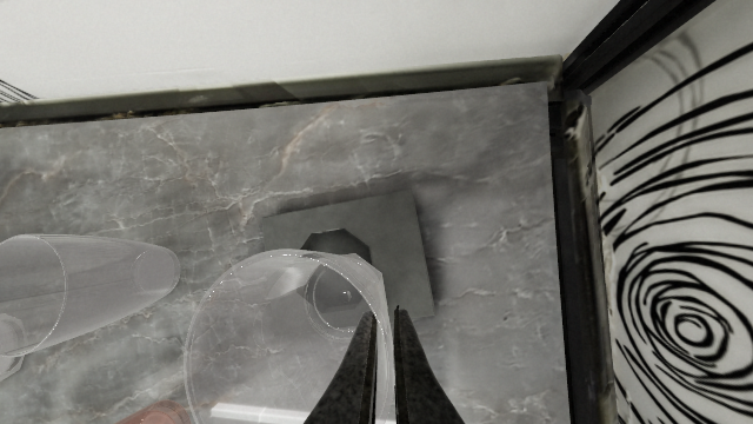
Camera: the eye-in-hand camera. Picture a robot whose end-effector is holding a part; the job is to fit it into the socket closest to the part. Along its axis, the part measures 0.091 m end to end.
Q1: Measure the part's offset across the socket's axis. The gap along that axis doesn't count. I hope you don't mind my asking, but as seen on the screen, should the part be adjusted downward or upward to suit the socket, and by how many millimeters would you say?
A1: Upward, 19.2 mm
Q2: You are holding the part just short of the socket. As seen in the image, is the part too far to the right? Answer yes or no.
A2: Yes
